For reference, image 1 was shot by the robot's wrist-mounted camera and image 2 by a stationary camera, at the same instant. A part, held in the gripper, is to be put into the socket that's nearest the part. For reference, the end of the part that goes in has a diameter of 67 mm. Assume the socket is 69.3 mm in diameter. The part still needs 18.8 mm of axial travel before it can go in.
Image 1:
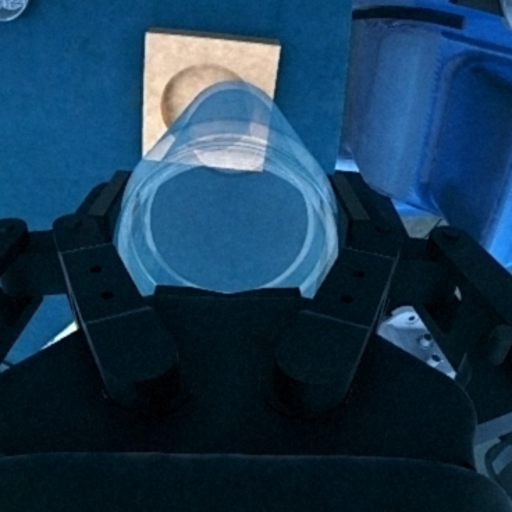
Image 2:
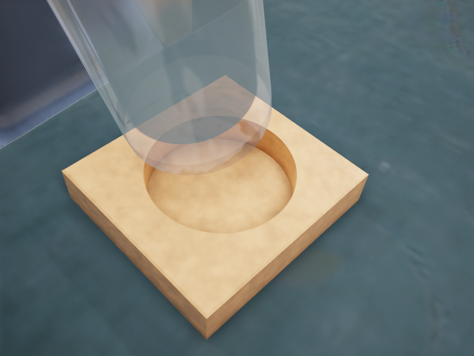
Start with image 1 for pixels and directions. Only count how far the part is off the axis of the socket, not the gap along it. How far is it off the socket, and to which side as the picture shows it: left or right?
20.1 mm to the right
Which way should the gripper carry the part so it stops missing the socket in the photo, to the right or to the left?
It should carry it to the left.
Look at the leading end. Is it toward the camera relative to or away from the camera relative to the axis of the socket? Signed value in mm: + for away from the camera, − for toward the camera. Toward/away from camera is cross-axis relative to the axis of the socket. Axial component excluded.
3.2
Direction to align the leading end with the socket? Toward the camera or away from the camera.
toward
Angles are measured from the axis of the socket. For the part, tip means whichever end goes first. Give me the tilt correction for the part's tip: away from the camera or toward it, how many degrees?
Toward the camera, 14°
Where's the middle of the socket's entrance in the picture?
[207, 109]
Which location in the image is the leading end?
[232, 127]
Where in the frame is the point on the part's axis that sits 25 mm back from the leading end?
[232, 134]
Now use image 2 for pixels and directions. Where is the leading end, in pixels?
[197, 111]
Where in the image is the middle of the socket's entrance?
[220, 168]
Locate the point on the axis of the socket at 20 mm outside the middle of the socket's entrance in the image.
[221, 137]
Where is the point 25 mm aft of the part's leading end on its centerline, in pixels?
[185, 73]
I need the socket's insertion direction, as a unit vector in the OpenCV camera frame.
[-0.05, 0.64, 0.77]
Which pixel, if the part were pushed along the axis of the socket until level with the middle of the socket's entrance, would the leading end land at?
[197, 140]
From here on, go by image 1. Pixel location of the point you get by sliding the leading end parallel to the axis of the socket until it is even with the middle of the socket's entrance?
[233, 116]
